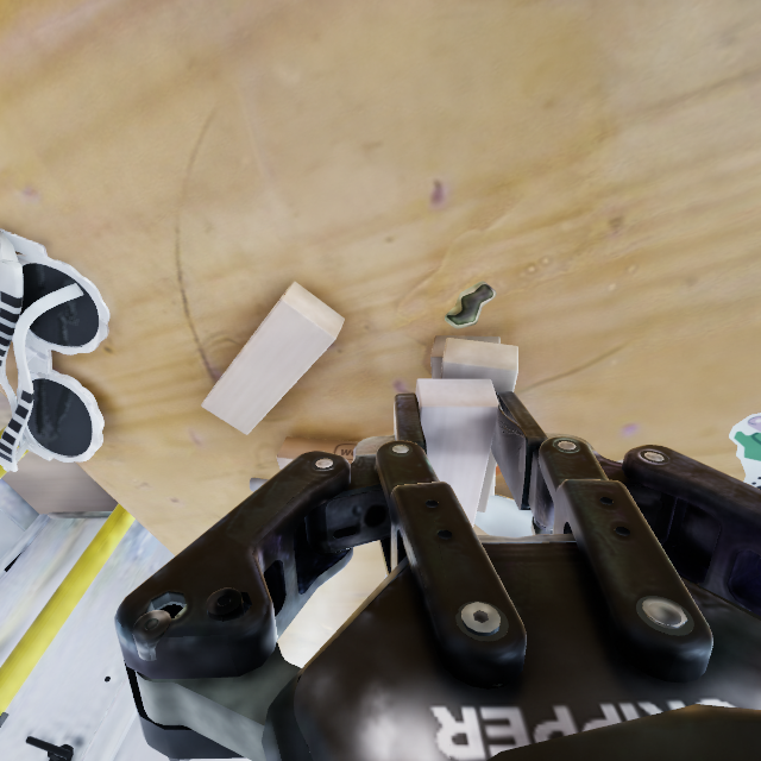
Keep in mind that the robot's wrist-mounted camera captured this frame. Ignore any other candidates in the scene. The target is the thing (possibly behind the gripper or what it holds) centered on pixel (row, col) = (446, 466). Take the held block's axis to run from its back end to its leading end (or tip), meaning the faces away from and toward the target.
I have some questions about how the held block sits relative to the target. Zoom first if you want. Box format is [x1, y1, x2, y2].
[310, 310, 630, 630]
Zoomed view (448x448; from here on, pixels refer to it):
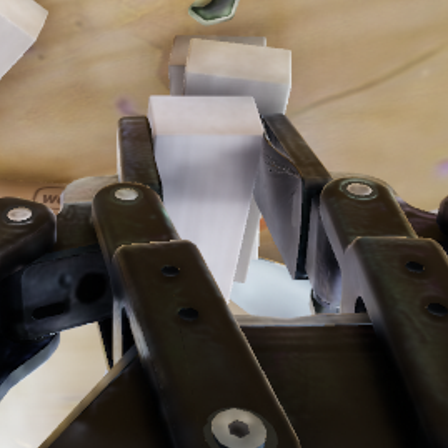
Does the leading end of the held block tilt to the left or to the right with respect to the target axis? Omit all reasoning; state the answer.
Left
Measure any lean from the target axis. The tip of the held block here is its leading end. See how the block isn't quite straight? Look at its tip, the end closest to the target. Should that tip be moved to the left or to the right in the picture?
Right
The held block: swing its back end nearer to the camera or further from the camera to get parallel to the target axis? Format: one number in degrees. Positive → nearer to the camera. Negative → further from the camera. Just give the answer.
-2
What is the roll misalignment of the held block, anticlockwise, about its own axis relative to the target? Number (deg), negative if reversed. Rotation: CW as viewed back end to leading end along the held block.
-1
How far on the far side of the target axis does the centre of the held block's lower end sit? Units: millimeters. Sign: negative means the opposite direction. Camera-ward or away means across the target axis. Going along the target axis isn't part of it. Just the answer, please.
3.6
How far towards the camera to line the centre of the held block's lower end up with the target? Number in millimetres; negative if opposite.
3.6
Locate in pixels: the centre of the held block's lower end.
x=184, y=208
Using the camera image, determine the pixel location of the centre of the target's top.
x=218, y=190
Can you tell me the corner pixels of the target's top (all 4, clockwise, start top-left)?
x=183, y=70, x=293, y=84, x=246, y=285, x=162, y=271
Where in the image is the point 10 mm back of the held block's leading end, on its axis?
x=189, y=236
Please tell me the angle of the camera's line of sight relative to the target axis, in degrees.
46
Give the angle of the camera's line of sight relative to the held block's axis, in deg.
47
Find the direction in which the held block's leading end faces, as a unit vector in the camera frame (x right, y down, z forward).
[-0.03, -0.61, 0.79]
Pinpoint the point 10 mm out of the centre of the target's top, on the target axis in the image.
x=215, y=219
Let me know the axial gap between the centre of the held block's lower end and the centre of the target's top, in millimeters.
4.4
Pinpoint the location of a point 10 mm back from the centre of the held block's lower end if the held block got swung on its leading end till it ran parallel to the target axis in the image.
x=180, y=237
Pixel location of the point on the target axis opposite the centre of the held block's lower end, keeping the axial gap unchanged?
x=217, y=203
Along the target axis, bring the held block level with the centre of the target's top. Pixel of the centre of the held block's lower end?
x=186, y=195
